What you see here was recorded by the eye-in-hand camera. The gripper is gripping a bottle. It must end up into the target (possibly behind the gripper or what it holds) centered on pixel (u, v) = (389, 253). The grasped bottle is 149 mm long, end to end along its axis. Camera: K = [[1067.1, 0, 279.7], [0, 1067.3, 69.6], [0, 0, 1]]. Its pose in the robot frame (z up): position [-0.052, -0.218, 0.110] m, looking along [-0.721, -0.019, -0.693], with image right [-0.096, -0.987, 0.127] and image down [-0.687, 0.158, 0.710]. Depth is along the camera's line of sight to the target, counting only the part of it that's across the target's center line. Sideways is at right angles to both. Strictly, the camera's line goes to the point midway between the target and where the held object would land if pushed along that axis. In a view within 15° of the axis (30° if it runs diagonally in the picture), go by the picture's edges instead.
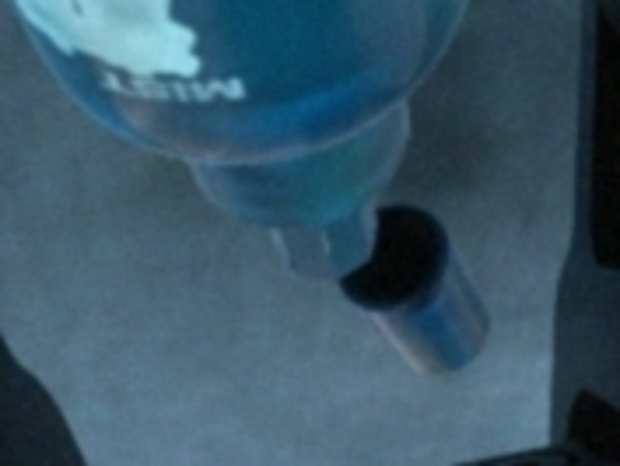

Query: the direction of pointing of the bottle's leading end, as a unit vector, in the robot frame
[-0.99, -0.09, -0.10]

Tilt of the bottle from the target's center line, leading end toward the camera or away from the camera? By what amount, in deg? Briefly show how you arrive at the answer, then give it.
If it were straight, the bottle would be seen about 38° from end-on
It's seen about 29° from end-on
Its back end leans 38 - 29 = 9° toward the camera, so its leading end points away from the camera
=> away, 9°

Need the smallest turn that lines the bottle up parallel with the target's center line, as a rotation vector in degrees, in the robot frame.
[-2, 5, 14]

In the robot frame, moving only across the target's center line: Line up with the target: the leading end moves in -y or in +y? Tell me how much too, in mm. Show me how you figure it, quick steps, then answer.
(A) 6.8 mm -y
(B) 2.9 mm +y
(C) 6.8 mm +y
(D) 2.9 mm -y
Move right ≈ 5.5 mm, along [0.30, -0.89, -0.34]
Move away from the camera ≈ 6.1 mm, along [-0.11, 0.32, -0.94]
y: 5.5 × -0.89 + 6.1 × 0.32 = -2.9 mm
=> D

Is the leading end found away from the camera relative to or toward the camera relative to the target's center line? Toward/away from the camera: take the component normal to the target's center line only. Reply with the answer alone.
toward

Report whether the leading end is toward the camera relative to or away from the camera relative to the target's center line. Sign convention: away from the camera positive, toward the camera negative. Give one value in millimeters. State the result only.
-6.1

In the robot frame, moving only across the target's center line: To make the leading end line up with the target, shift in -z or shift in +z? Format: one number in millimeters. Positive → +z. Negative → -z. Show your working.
Move right ≈ 5.5 mm, along [0.30, -0.89, -0.34]
Move away from the camera ≈ 6.1 mm, along [-0.11, 0.32, -0.94]
z: 5.5 × -0.34 + 6.1 × -0.94 = -7.6 mm
=> -7.6

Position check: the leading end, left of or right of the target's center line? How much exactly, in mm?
left, 5.5 mm

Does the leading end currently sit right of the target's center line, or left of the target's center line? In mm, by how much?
left, 5.5 mm

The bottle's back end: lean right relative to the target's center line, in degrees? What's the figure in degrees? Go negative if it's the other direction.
11

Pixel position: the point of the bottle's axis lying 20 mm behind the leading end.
(303,152)

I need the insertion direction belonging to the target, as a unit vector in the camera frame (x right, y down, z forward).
[0.41, 0.60, 0.69]

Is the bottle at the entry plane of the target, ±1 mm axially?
no

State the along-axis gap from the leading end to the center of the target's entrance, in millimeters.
20.4 mm

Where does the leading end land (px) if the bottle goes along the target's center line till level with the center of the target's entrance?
(380,304)
